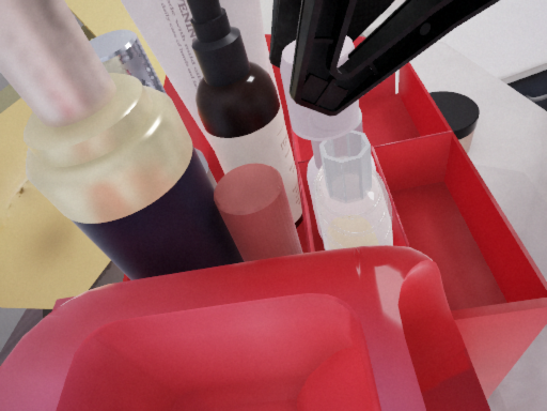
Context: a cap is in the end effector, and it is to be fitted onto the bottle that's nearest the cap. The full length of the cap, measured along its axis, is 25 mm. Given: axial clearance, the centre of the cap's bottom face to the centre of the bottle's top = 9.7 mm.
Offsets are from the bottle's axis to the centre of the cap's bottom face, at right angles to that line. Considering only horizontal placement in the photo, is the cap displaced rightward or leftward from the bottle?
It's displaced leftward.

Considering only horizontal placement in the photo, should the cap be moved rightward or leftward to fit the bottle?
It should be moved rightward.

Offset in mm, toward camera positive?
-1.7 mm

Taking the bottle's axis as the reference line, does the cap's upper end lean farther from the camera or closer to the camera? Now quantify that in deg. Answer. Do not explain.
2° farther
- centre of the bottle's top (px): [344, 145]
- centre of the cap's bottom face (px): [324, 120]
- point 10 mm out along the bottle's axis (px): [341, 120]
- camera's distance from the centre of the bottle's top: 12.4 cm
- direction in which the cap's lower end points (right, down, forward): [0.19, 0.68, 0.71]
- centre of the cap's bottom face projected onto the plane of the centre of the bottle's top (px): [328, 144]
